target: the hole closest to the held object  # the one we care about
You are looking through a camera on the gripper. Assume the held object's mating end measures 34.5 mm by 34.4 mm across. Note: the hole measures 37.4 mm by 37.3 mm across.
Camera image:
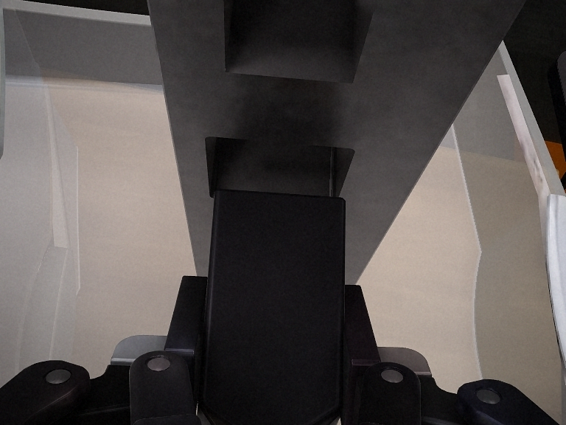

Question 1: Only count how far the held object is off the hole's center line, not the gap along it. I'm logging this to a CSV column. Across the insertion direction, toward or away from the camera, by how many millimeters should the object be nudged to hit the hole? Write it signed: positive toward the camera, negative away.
7.3
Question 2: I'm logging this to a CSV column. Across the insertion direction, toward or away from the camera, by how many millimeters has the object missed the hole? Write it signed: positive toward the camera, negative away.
-7.3
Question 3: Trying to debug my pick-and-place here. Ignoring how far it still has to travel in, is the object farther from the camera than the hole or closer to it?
Farther
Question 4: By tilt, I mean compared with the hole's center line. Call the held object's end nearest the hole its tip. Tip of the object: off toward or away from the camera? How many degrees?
Toward, 9.8°
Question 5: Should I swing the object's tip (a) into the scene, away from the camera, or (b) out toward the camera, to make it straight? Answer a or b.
a
